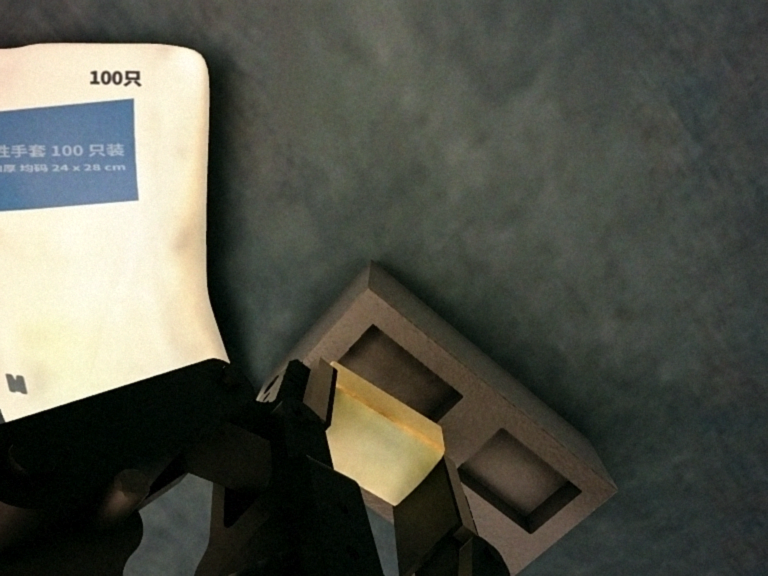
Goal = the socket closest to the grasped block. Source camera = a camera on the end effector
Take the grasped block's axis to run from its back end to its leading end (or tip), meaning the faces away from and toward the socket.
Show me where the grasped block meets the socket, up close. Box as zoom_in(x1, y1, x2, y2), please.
zoom_in(190, 220, 520, 550)
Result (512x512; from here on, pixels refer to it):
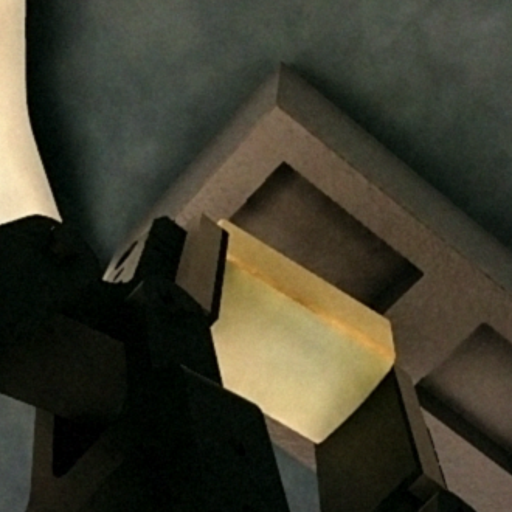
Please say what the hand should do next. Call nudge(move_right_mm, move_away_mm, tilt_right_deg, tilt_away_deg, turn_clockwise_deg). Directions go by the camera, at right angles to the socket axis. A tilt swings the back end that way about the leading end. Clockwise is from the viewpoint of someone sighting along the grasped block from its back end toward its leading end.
nudge(8.6, 0.2, 0, 1, 7)
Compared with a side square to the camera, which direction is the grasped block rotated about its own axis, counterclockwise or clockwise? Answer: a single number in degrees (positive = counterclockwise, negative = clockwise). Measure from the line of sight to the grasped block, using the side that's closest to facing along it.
-29
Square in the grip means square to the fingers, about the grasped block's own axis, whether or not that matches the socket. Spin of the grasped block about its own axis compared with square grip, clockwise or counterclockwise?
Counterclockwise
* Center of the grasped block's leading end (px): x=274, y=310
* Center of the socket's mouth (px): x=316, y=259
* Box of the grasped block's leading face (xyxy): [159, 214, 389, 399]
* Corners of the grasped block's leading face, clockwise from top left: x=222, y=214, x=389, y=317, x=322, y=399, x=159, y=303
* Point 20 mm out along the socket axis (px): x=316, y=305
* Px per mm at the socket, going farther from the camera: 3.8
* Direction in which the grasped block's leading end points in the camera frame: [0.02, -0.30, 0.95]
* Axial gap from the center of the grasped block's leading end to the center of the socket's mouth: 22.5 mm
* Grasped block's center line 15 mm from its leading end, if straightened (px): x=270, y=353
